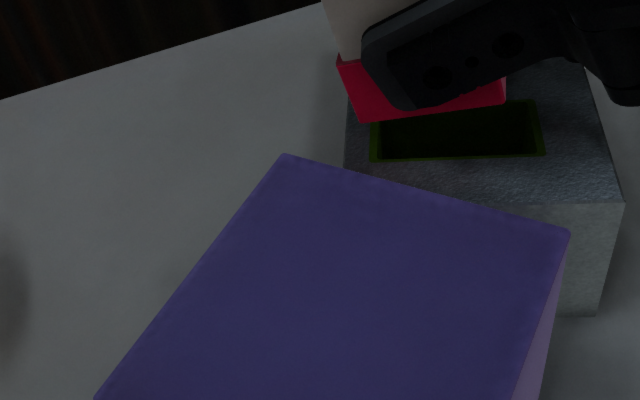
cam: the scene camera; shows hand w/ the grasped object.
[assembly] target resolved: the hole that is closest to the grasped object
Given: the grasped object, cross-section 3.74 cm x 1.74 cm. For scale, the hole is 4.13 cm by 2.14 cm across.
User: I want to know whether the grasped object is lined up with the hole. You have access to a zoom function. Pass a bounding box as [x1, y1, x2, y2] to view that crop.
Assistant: [260, 0, 640, 380]
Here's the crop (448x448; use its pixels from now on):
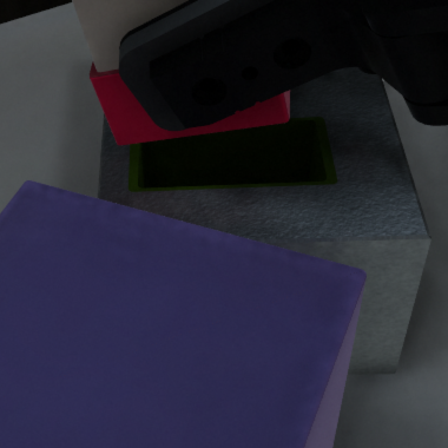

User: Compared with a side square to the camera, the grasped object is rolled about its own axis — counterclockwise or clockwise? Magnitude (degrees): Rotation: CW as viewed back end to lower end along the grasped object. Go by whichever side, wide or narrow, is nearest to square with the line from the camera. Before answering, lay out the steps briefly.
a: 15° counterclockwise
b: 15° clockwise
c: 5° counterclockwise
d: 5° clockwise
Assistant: Across its lower end, its midline runs from [122, 120] to [290, 95]
Square to the camera, that would run from [121, 134] to [287, 80]
So it's rolled about 15° clockwise
So: b

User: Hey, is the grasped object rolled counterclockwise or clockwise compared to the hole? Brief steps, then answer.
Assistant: Across its lower end, its midline runs from [122, 120] to [290, 95]
Matched to the hole, that would run from [121, 126] to [289, 88]
So it's rolled about 7° clockwise
So: Clockwise

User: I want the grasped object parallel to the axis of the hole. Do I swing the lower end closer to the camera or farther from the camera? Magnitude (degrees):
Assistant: Closer, 2°

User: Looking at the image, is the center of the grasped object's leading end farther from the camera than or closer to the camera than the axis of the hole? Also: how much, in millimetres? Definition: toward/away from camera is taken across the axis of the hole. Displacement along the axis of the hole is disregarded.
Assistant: Closer, 1.0 mm

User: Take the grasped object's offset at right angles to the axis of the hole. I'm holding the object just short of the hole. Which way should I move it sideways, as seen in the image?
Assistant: Right.

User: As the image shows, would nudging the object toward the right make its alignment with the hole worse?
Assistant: No

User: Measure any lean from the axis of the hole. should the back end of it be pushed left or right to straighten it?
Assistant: right

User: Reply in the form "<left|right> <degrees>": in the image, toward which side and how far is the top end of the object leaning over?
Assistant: left 13
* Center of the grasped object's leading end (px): [203, 108]
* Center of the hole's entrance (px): [228, 153]
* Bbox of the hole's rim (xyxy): [137, 119, 327, 188]
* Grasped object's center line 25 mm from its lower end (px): [174, 13]
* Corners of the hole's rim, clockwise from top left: [139, 128], [315, 119], [327, 181], [137, 188]
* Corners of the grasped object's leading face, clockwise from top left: [127, 95], [290, 69], [289, 122], [116, 146]
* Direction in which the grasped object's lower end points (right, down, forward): [0.34, 0.65, 0.68]
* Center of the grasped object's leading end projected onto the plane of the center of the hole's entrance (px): [203, 156]
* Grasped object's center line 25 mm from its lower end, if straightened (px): [201, 6]
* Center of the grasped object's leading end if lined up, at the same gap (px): [229, 104]
